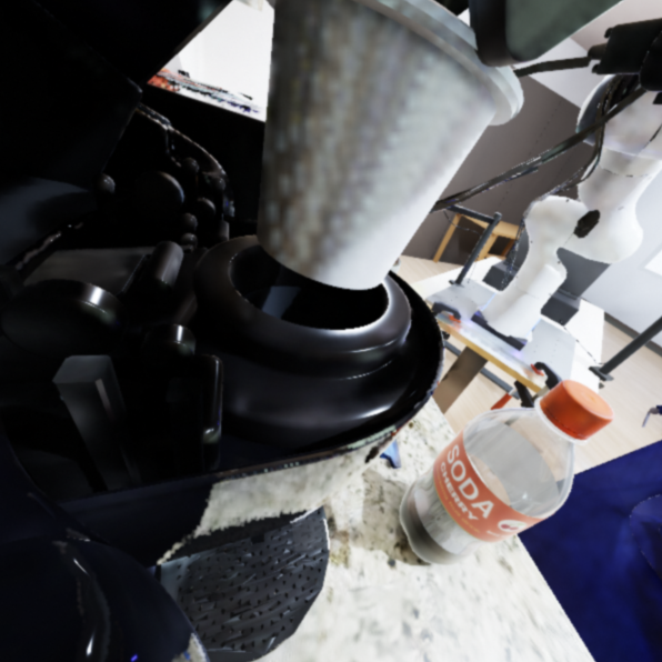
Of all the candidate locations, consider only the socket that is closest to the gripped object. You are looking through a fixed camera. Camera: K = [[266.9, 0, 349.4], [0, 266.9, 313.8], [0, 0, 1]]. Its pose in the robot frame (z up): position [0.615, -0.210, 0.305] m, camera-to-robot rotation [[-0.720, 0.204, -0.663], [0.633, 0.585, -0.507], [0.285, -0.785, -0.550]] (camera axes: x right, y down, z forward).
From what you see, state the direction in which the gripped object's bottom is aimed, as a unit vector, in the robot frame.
[0.08, -0.05, -1.00]

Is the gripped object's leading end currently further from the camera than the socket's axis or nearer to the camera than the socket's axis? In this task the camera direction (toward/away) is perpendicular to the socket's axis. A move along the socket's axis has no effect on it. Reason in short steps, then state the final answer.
Bottom at (324, 251), socket at (314, 278)
Gap along the axis ≈ 9.8 mm
Pushed straight in, it lands at (316, 281)
Its miss has a component of 3.3 px nearer to the camera
Scale that way ≈ 1.6 px/mm
Offset = 3.3 / 1.6 = 2.1 mm
So: Nearer

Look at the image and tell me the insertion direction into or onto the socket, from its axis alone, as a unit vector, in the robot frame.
[0.00, 0.00, -1.00]

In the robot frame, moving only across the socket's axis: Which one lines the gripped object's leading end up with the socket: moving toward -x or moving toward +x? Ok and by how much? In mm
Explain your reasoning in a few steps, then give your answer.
Move to the right ≈ -0.9 mm, along [-0.74, 0.67, 0.00]
Move further from the camera ≈ 2.0 mm, along [-0.67, -0.74, 0.00]
x: -0.9 × -0.74 + 2.0 × -0.67 = -0.7 mm
So: 0.7 mm -x

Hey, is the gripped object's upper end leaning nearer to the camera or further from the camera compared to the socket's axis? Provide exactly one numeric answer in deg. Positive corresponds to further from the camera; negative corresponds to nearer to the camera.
+1

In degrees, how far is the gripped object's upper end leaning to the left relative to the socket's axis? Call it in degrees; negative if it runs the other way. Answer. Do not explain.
-5

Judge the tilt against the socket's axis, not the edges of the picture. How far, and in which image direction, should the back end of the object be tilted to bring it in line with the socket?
5° to the left

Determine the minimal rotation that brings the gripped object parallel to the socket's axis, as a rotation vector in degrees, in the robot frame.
[3, 4, 0]
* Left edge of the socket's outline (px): (234, 256)
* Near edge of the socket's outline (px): (302, 324)
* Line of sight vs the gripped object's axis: 69 deg
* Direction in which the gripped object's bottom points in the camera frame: [-0.37, 0.77, 0.52]
